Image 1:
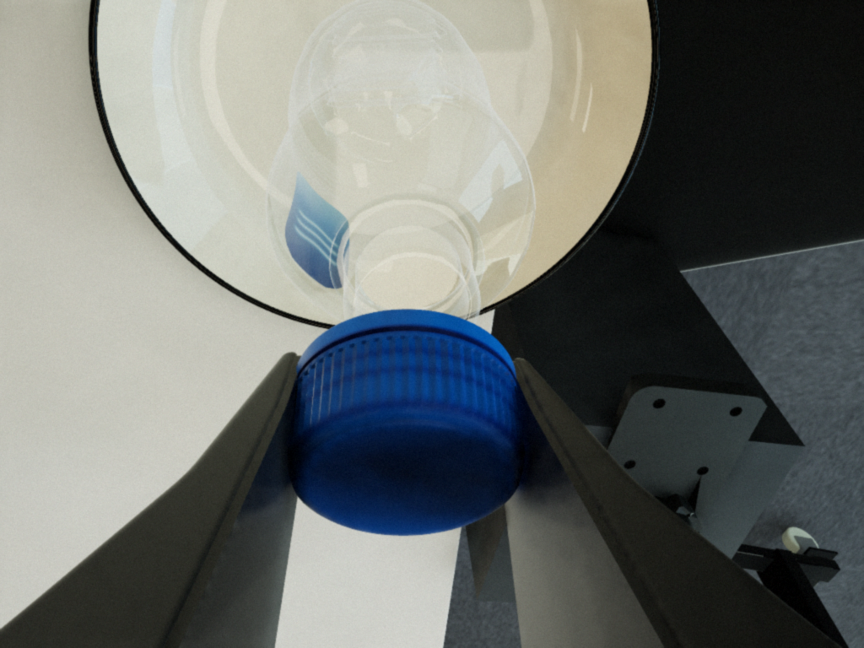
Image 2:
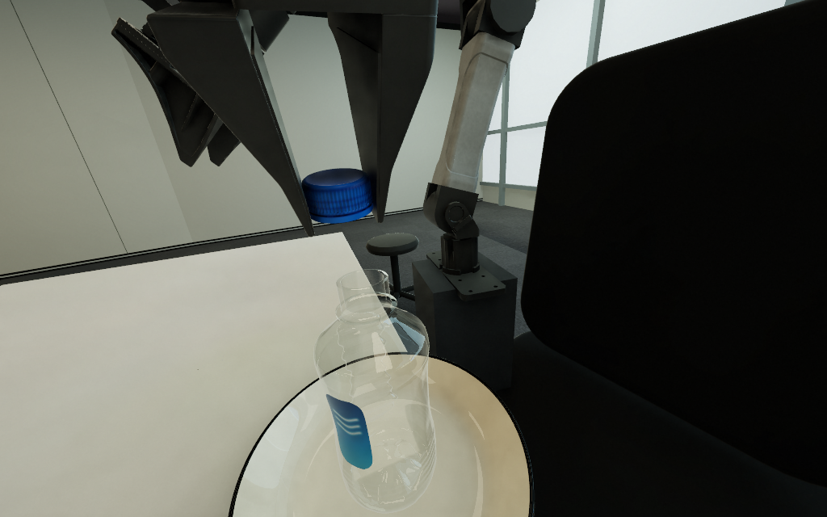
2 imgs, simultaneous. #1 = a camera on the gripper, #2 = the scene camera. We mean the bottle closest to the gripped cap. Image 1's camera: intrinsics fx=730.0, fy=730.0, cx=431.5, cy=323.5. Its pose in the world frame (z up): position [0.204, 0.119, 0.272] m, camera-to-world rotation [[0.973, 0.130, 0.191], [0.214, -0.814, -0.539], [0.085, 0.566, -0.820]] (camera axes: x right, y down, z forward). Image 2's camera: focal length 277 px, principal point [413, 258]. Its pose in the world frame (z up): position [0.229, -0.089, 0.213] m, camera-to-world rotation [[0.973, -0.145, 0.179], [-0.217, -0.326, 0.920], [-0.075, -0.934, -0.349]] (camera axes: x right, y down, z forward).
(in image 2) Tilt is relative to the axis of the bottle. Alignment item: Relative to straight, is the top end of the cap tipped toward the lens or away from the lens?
The top end is tipped 13° toward the lens.

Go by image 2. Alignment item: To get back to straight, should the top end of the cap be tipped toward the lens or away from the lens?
The top end should be tipped 13° away from the lens.

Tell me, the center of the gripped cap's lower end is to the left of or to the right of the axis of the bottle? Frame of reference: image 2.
left

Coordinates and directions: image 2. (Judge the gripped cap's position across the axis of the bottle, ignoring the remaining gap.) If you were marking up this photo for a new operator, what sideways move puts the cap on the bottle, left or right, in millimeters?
Right, 4.8 mm

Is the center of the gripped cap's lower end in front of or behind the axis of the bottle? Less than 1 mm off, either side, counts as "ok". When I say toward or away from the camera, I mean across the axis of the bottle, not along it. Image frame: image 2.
behind

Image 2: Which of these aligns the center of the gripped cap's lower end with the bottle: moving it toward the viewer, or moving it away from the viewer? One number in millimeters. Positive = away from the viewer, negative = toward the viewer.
-9.0
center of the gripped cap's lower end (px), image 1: [405, 384]
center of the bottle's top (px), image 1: [412, 308]
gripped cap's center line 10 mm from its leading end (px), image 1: [406, 442]
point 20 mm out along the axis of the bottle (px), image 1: [419, 372]
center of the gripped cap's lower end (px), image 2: [341, 209]
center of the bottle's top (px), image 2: [362, 278]
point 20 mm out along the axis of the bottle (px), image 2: [356, 241]
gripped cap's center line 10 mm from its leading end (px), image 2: [337, 190]
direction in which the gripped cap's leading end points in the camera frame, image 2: [0.03, 0.84, 0.54]
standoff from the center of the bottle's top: 34.9 mm
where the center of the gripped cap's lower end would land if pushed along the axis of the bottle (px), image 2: [352, 273]
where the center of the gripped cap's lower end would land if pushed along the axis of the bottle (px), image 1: [395, 265]
